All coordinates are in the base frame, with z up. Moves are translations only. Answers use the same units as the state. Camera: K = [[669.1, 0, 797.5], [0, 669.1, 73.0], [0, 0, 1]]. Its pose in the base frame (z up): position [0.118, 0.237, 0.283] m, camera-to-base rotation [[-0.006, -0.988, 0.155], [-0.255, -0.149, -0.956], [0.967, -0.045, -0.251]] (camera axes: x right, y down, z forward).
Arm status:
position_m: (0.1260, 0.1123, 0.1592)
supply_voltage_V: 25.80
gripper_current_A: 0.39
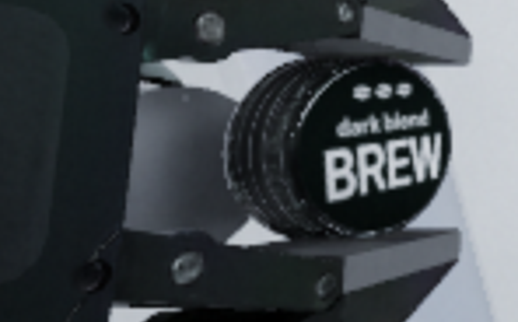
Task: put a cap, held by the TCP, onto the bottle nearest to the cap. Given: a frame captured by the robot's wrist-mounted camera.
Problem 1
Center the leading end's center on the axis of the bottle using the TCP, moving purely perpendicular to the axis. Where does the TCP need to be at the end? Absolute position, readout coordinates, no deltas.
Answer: (0.1206, 0.1277, 0.1592)
